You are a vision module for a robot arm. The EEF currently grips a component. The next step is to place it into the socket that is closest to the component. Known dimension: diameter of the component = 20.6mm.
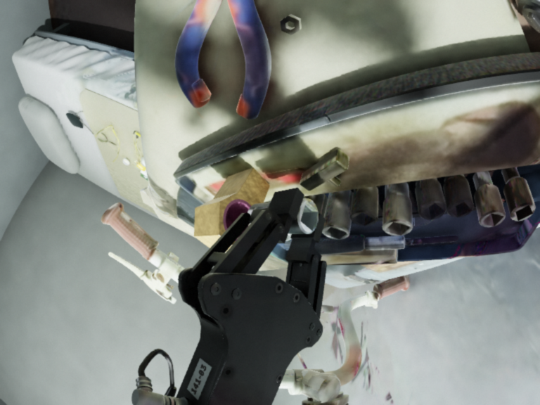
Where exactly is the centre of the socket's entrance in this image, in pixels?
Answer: (240, 220)

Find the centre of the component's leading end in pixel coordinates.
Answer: (257, 218)

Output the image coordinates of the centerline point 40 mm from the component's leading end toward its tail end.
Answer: (302, 216)

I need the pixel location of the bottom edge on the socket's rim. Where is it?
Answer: (243, 239)

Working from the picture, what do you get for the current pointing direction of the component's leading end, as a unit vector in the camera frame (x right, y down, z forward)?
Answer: [-0.70, 0.07, 0.71]

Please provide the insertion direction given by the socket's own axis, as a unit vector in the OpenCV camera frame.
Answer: [-0.74, 0.14, 0.66]

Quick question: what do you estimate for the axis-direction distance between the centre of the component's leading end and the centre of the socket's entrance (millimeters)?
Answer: 7.3 mm

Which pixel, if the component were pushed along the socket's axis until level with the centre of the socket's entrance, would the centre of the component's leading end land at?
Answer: (250, 219)

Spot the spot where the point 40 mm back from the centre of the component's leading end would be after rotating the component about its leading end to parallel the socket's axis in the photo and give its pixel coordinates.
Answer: (304, 211)

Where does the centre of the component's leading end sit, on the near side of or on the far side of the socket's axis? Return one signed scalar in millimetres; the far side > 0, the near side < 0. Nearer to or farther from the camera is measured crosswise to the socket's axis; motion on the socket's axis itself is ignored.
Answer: 9.3

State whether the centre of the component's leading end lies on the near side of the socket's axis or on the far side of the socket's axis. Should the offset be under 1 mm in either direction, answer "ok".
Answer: Far side

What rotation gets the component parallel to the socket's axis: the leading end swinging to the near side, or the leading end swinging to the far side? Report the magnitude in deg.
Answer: Near side, 4°

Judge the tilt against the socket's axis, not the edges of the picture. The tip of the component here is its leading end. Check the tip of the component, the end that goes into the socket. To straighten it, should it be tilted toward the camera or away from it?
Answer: Toward the camera

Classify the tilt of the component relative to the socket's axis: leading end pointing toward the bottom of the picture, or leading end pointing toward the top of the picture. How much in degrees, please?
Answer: Up, 4°

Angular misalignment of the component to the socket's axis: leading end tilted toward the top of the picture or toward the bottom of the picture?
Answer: Up

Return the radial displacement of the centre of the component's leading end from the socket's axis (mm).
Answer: 9.3 mm
